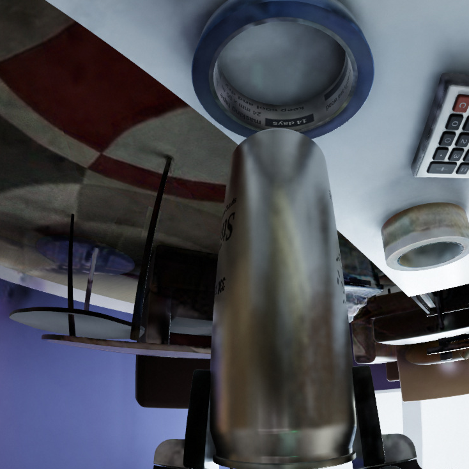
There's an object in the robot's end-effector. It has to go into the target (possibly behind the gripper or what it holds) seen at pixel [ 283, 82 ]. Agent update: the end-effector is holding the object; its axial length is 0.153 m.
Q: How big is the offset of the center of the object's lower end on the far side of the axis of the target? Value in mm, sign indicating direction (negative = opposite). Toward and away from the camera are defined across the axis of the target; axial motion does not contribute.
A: 43.7
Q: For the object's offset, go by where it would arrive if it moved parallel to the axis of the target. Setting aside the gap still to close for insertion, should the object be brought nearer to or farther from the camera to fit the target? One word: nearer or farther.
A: nearer
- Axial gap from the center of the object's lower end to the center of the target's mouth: 17.5 mm
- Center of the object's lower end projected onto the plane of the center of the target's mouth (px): [277, 138]
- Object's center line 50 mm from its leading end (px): [278, 228]
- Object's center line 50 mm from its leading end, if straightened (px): [279, 237]
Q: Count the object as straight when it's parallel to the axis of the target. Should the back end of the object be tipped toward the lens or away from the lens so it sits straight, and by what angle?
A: Away from the lens, 10°
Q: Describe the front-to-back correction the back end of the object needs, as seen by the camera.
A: Leaning away from the camera
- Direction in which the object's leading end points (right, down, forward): [-0.03, -0.85, 0.53]
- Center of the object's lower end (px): [277, 160]
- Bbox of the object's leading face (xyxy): [236, 126, 319, 188]
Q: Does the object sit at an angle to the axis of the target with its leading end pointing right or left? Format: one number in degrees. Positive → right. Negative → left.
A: 0
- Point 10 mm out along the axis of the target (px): [283, 94]
